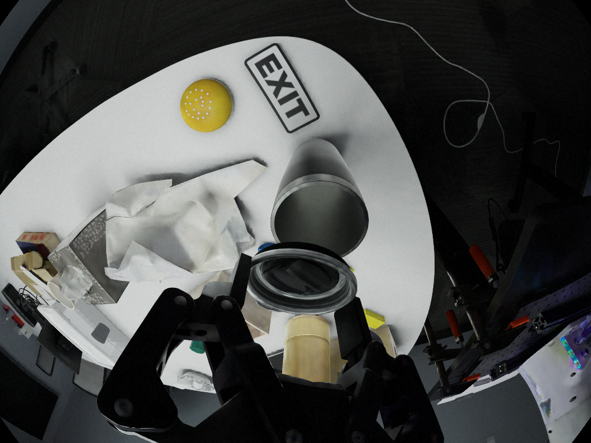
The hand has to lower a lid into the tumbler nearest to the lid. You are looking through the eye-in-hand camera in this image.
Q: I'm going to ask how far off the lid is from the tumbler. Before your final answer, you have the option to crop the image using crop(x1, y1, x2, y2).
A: crop(180, 120, 420, 360)
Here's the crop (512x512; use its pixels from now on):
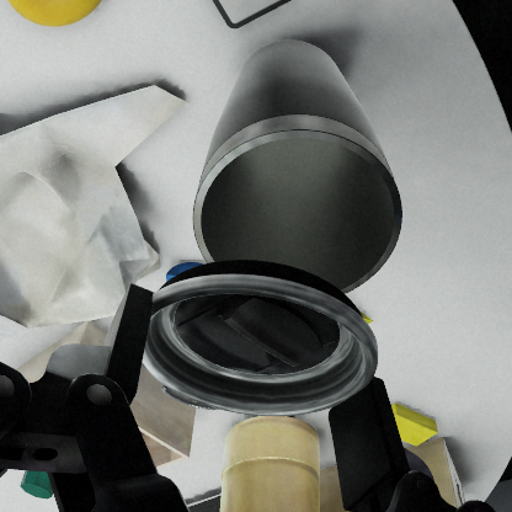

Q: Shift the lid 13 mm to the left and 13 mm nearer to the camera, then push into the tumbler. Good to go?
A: No. That move goes the wrong way. Tilt the lid's tail end 4.7° to the right and 9.9° nearer to the camera, pivoting on its leading end. Move the lid 13 mm to the right and 13 mm nearer to the camera. Then slide it straight in.
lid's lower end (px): (256, 329)
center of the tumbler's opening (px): (298, 226)
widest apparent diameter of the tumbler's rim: 194 px
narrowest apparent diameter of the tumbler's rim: 160 px
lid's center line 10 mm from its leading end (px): (252, 358)
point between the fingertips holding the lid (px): (249, 343)
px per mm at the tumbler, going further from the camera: 2.5
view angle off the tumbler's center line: 34.6°
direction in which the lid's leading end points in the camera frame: [0.13, -0.68, 0.72]
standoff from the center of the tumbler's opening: 35 mm
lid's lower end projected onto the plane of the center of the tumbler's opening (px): (260, 256)
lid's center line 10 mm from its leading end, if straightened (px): (255, 354)
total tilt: 11.0°
